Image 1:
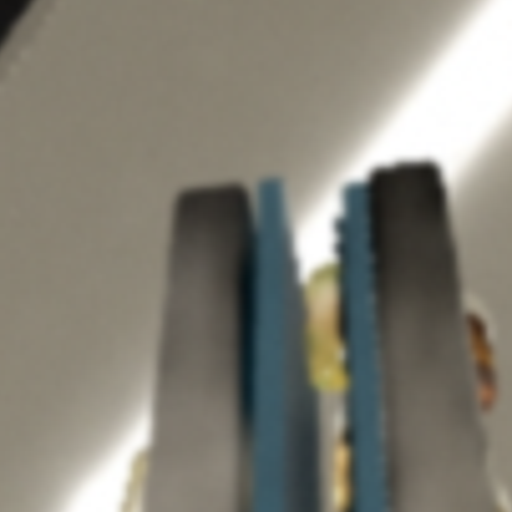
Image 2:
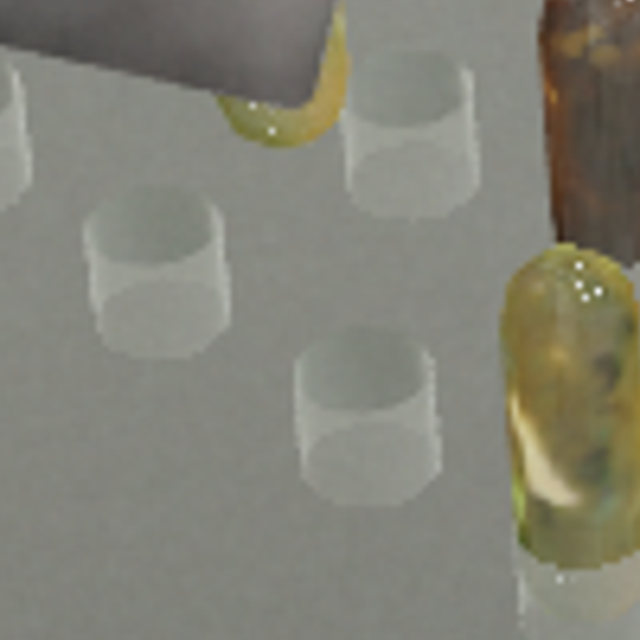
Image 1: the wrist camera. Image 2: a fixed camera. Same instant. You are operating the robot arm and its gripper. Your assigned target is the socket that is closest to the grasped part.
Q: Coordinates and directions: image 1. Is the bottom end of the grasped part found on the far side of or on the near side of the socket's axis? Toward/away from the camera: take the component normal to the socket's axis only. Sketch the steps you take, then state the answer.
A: Image 1: leading end at [335, 282], socket at [337, 254]
Image 2: leading end at [288, 137], socket at [362, 370]
Let g be the gap along the axis, d the offset away from image 1's camera, and s the offset to the right in image 1
s ≈ -0.1 mm
In image 1 it looks 2.6 mm out along the axis: 0.38 g + 0.93 d = 2.6
In image 2 it looks 10.6 mm out along the axis: 0.79 g - 0.19 d + 0.58 s = 10.6
Solving: g = 12.9 mm, d = -2.5 mm
=> Near side

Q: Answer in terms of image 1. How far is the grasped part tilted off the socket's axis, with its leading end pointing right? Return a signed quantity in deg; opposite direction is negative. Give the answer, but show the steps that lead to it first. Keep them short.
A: Leading end at [335, 282]
10 mm back along its center line: [333, 324]
If it were straight, that would be at [334, 327]
The difference has a component of 0.9 px left
At about 11.5 px/mm, that's 0.9 / 11.5 = 0.1 mm
Its back end leans asin(0.1 / 10) = 1° that way, so its leading end points right
=> 1

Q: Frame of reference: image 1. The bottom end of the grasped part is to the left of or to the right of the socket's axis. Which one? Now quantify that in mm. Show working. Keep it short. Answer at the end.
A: Leading end at [335, 282], socket at [337, 254]
Gap along the axis ≈ 12.9 mm
Pushed straight in, it lands at [337, 231]
Its miss has a component of 1.2 px left
Scale that way ≈ 10.13 px/mm
Offset = 1.2 / 10.13 = 0.1 mm
=> 0.1 mm left
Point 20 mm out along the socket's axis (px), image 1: [335, 338]
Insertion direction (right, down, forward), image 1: [0.05, -0.42, 0.91]
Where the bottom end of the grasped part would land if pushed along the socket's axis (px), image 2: [310, 366]

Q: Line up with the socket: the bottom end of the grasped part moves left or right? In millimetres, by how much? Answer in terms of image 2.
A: 2.3 mm right

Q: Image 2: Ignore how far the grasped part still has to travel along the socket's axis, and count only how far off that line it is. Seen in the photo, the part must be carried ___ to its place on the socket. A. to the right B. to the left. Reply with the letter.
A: A
